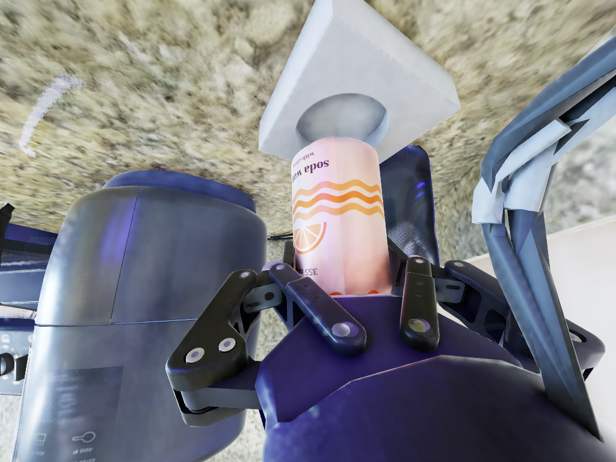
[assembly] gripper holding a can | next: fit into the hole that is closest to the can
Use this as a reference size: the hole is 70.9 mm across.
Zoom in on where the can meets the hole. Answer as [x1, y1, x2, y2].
[190, 60, 490, 360]
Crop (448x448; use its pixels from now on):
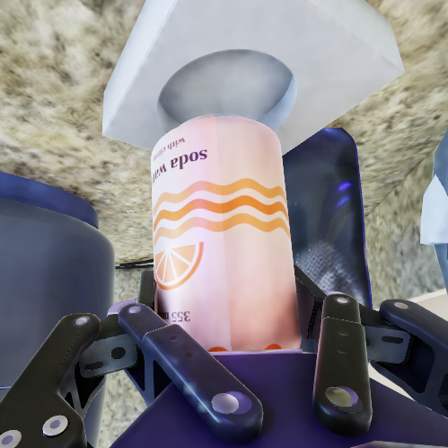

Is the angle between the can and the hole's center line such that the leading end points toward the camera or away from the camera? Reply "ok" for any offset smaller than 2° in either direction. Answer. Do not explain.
Toward

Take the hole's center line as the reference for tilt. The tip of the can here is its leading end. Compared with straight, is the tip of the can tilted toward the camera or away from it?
The tip is tilted 7° toward the camera.

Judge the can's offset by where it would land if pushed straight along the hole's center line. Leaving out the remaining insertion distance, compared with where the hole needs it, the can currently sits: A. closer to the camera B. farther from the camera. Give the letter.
B

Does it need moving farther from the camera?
No.

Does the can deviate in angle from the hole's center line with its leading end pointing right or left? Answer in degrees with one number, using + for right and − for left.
0

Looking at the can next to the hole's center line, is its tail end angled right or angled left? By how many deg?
0°

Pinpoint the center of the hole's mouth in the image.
(224, 110)

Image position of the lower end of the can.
(213, 139)

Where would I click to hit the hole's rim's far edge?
(226, 150)

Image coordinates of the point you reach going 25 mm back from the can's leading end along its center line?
(216, 184)

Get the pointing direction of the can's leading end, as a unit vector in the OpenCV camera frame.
[-0.04, -0.98, 0.18]

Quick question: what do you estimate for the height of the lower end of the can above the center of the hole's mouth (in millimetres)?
12.6

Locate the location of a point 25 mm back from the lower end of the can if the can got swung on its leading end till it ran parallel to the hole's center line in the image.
(216, 181)

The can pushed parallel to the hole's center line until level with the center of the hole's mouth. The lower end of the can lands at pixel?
(211, 119)
